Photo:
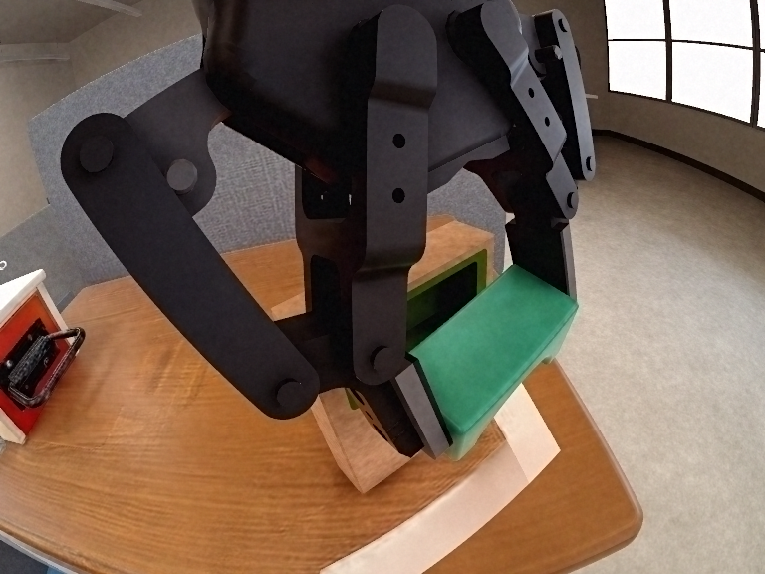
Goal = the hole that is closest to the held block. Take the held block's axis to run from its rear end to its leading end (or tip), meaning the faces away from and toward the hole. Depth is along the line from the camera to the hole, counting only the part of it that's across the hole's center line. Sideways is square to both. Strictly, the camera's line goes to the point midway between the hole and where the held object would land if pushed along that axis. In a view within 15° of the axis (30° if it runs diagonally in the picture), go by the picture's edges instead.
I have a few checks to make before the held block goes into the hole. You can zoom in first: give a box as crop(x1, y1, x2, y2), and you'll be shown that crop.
crop(250, 120, 530, 400)
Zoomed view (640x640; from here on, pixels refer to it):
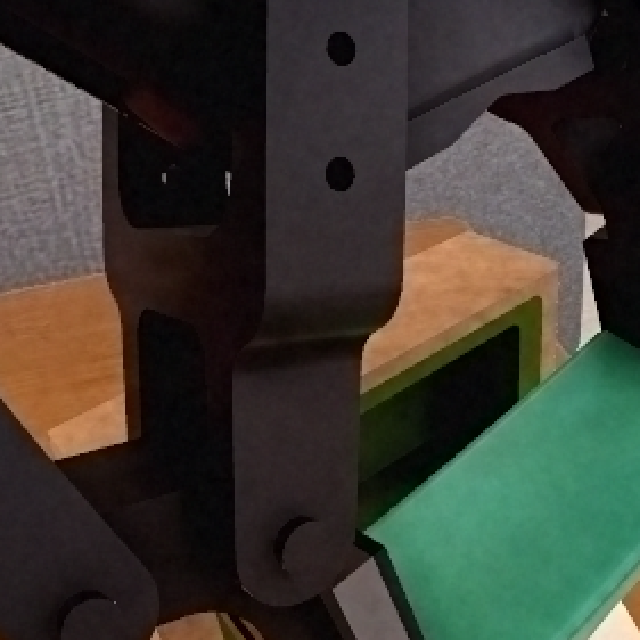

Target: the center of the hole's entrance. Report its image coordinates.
[398, 474]

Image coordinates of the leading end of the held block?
[473, 491]

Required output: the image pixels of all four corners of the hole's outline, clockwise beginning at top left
[225, 491], [520, 320], [516, 460], [261, 635]

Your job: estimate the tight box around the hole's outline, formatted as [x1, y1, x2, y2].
[225, 320, 520, 635]

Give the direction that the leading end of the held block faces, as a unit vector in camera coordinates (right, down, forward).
[-0.64, -0.50, 0.59]

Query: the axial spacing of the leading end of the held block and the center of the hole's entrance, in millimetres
14.8 mm

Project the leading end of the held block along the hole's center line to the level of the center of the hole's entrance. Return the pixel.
[407, 451]

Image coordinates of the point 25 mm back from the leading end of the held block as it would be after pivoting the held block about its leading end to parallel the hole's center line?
[605, 573]

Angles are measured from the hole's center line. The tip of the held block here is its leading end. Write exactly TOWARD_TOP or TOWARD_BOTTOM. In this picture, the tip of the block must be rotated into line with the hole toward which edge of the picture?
TOWARD_BOTTOM

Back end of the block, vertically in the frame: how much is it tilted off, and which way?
5°, down

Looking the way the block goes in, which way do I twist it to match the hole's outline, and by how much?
Clockwise, 9°

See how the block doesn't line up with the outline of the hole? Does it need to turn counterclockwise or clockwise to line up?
clockwise

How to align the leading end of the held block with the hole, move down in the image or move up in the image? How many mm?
Down, 4.0 mm

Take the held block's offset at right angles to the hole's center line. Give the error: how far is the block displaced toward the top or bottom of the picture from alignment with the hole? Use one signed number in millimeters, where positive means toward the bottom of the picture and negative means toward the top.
-4.0 mm

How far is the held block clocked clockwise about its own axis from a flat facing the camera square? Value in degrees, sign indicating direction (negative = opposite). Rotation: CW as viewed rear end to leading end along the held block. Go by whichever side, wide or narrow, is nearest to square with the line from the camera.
29

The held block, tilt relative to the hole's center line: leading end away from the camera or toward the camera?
Toward
